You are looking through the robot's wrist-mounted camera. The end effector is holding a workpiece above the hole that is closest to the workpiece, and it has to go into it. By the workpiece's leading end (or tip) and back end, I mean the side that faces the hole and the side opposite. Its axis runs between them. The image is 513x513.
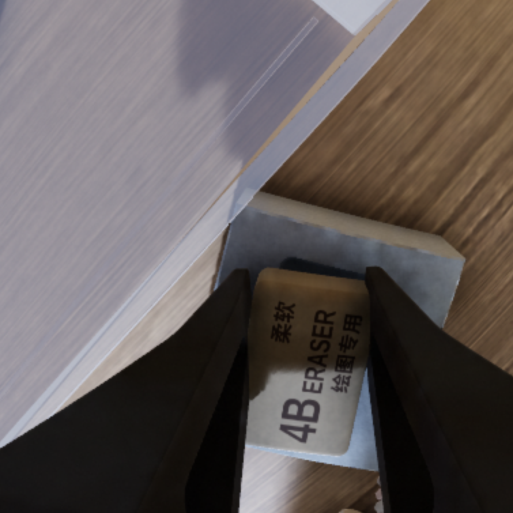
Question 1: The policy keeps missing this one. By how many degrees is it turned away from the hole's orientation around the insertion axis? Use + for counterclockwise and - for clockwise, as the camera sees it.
6°
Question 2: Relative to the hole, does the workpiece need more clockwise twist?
Yes.
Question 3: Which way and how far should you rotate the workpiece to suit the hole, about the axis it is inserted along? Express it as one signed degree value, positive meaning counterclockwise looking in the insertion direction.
-6°
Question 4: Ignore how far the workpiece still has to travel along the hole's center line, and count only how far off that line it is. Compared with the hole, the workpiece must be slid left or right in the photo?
Right
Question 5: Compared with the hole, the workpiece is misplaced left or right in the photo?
Left
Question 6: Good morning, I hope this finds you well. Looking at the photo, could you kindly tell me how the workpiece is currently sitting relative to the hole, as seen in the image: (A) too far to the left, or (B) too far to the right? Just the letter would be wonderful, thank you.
A
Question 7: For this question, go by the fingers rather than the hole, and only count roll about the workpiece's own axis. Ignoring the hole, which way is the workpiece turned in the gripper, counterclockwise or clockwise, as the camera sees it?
It's turned clockwise in the gripper.
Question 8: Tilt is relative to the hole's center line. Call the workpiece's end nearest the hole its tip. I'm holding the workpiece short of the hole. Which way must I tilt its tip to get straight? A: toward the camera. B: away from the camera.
A
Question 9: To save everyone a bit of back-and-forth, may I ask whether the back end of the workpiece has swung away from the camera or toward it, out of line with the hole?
Toward
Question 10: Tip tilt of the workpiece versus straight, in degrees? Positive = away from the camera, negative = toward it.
+3°
